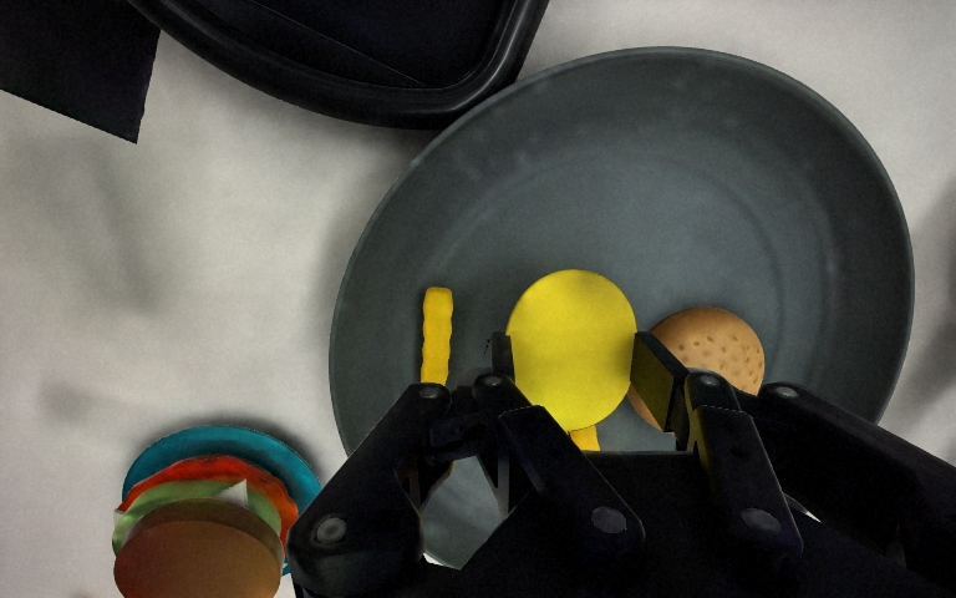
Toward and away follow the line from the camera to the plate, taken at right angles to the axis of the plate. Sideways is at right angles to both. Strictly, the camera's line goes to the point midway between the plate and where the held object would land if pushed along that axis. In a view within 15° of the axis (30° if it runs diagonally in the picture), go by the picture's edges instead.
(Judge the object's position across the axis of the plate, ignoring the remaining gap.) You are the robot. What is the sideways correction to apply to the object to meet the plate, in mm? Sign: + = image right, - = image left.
+12.5 mm
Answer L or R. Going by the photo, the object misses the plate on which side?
L
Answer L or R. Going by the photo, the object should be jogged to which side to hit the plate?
R
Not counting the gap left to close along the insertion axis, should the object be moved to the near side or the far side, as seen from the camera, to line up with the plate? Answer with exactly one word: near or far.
far
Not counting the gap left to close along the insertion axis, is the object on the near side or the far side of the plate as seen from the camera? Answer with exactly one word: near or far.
near
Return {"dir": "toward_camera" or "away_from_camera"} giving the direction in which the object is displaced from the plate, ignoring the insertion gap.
{"dir": "toward_camera"}
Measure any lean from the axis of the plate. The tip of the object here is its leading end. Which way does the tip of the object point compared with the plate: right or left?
Right
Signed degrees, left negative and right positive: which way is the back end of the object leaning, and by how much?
-3°
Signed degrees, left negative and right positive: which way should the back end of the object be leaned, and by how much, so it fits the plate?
+3°
